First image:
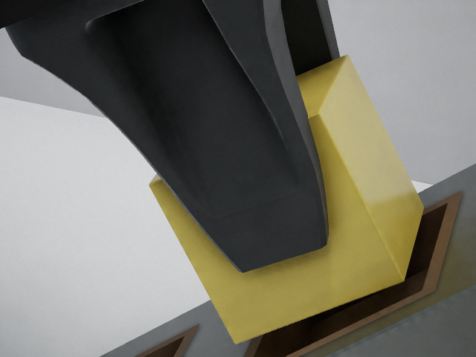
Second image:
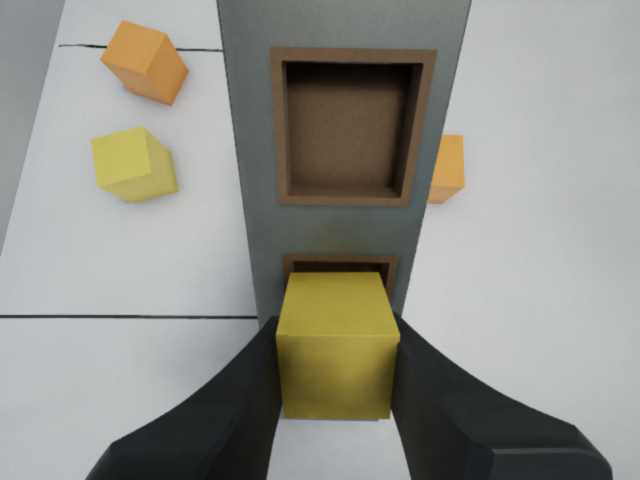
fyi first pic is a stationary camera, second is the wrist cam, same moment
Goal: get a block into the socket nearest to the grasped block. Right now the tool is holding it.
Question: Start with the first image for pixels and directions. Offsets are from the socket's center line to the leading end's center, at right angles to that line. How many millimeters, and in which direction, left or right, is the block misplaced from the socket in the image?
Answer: 1 mm, left
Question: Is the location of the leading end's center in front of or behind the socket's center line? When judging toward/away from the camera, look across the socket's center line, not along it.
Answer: behind
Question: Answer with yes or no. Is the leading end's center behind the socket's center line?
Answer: yes
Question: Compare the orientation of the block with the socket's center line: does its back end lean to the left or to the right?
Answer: right
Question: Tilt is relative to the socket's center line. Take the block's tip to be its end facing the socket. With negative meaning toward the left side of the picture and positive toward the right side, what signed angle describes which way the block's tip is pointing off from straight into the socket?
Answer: -6°
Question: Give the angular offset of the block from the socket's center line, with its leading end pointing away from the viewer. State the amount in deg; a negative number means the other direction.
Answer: 2
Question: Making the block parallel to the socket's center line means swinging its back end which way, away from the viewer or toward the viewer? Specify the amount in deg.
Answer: away, 2 deg
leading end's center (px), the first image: [332, 274]
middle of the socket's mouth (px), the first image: [349, 286]
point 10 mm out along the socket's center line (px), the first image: [324, 250]
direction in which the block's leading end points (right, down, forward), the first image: [0.45, 0.86, 0.24]
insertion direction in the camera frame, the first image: [0.55, 0.81, 0.21]
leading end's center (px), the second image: [334, 308]
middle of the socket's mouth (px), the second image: [337, 299]
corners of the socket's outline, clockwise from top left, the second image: [290, 260], [389, 262], [377, 333], [293, 331]
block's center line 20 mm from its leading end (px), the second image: [335, 339]
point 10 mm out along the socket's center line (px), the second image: [338, 314]
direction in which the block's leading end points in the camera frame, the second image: [0.02, -0.40, 0.92]
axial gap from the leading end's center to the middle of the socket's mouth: 4 mm
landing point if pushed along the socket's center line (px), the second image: [333, 303]
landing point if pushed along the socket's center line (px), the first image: [341, 287]
